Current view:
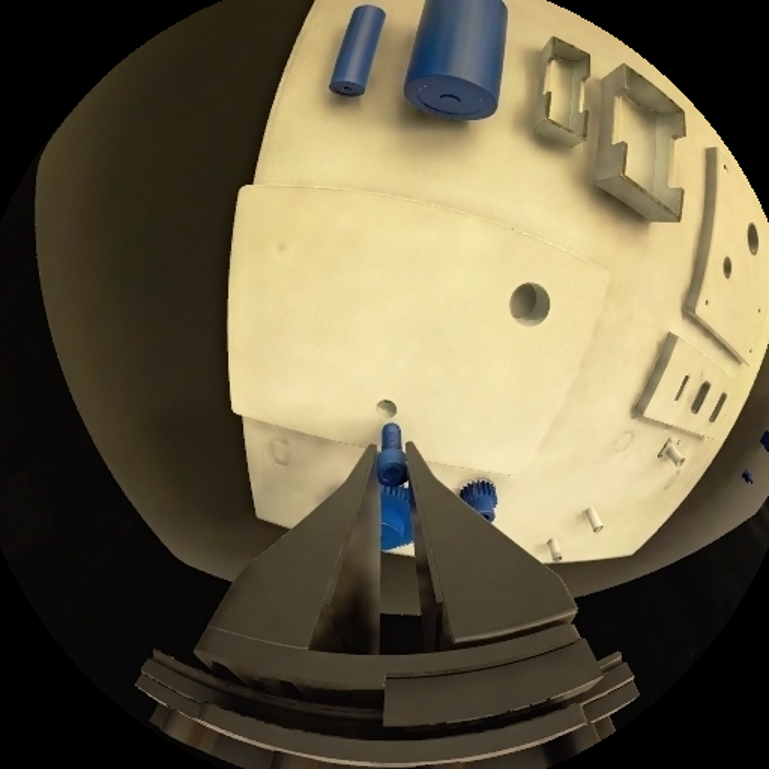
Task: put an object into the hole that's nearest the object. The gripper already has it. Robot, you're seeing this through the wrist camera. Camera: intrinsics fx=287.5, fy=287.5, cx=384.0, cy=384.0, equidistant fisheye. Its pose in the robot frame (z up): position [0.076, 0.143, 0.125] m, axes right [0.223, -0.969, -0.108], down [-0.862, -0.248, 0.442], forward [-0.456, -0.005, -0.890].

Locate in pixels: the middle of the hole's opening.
(386, 409)

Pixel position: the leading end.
(391, 430)

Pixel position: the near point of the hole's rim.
(387, 400)

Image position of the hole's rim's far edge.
(384, 418)

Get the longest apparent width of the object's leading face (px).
19

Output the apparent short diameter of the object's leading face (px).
15

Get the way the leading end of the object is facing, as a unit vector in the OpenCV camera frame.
[0.01, -0.43, 0.90]

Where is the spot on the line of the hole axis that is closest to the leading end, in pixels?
(385, 412)

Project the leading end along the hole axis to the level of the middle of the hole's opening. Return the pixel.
(392, 427)

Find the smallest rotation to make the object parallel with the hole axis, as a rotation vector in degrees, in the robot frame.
[-5, -2, 0]

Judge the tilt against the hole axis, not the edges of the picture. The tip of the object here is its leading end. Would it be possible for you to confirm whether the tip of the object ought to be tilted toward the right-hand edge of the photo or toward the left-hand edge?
It ought to be tilted toward the right-hand edge.

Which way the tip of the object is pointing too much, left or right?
It points too much to the left.

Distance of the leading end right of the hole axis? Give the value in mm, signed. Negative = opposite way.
3.8

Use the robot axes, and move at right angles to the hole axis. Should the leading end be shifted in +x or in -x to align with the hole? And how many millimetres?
7.9 mm +x

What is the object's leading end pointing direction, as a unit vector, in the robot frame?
[-0.04, 0.09, -0.99]

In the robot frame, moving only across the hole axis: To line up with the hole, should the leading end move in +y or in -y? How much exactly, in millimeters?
4.5 mm +y

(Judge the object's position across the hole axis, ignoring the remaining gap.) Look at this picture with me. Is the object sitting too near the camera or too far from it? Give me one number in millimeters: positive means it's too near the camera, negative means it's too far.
-8.3 mm
